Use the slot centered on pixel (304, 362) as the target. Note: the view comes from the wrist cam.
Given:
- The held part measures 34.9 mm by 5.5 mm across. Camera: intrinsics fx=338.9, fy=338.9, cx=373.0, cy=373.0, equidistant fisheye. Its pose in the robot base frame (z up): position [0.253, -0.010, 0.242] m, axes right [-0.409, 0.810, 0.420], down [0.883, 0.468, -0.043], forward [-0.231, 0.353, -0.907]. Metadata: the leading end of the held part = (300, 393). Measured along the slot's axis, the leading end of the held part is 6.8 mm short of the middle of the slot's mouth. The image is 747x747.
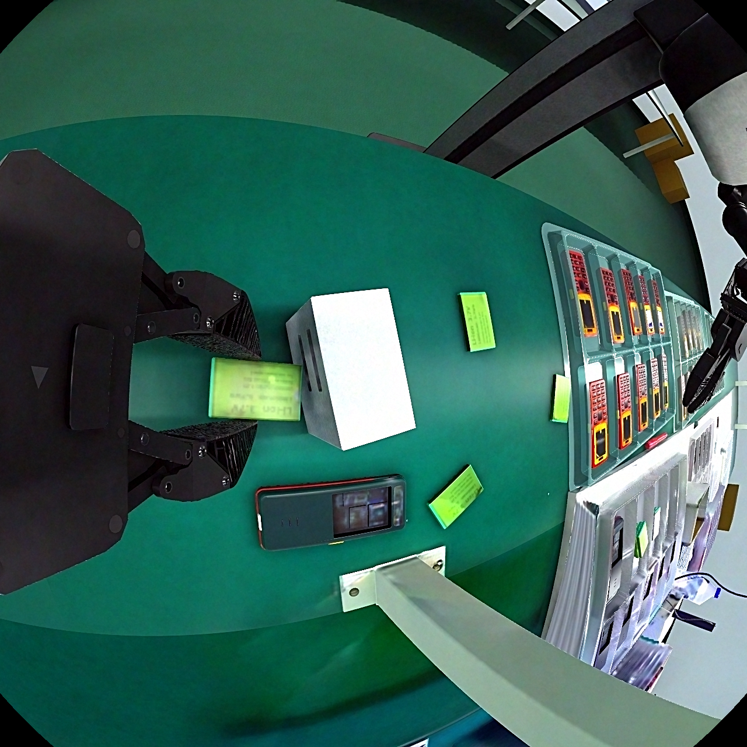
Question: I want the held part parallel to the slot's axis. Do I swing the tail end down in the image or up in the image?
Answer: down

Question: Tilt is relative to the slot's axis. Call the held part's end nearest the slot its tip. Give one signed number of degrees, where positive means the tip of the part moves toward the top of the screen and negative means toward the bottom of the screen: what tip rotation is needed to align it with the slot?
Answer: 16

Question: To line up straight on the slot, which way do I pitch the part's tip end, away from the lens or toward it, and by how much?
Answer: Toward the lens, 4°

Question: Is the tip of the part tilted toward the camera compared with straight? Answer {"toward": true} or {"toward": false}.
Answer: {"toward": false}

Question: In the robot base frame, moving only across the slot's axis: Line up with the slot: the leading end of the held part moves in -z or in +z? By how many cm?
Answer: Unclear from this view: somewhere between 0.40 cm -z and 0.70 cm +z. A closer look or another angle would help.

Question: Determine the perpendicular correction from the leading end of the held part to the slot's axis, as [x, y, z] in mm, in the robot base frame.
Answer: [-13.9, -11.4, -1.1]

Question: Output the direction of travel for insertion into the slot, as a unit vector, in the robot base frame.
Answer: [-0.64, 0.77, 0.00]

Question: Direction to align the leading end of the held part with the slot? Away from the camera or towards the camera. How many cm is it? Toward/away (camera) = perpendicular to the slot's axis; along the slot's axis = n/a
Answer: Unclear from this view: somewhere between 0.70 cm towards and 0.50 cm away. A closer look or another angle would help.

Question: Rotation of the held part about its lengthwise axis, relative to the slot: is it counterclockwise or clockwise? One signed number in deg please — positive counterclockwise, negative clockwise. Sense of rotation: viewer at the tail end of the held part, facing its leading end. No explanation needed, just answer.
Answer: +1

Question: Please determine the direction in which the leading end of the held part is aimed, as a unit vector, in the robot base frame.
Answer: [-0.40, 0.91, -0.07]

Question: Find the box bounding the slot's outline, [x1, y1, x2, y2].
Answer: [297, 333, 311, 391]

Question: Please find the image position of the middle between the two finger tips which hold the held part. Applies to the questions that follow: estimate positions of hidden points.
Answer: (253, 390)

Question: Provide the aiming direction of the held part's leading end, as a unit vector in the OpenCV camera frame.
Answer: [0.88, 0.08, 0.48]

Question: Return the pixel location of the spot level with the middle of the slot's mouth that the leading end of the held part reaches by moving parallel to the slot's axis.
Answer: (310, 390)
